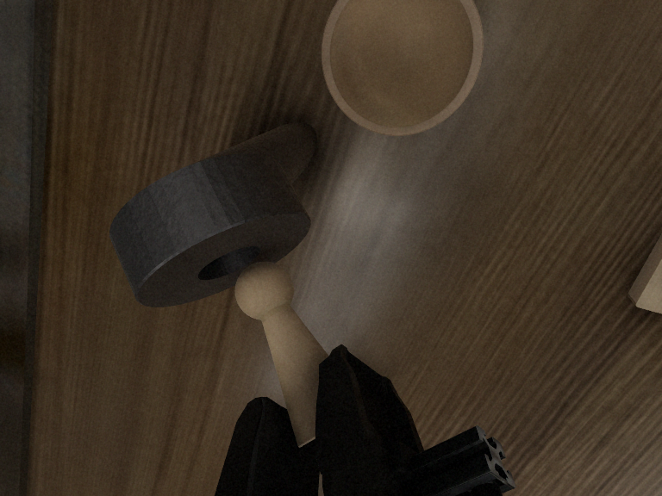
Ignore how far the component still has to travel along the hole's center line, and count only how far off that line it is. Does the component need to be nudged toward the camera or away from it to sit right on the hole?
Toward it
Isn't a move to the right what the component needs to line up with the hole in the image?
No
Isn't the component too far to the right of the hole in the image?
Yes
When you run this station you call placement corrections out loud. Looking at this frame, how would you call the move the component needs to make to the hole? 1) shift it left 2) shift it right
1
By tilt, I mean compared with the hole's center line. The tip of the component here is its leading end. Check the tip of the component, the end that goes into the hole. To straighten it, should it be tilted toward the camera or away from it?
Toward the camera
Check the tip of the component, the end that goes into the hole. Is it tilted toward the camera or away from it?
Away from it
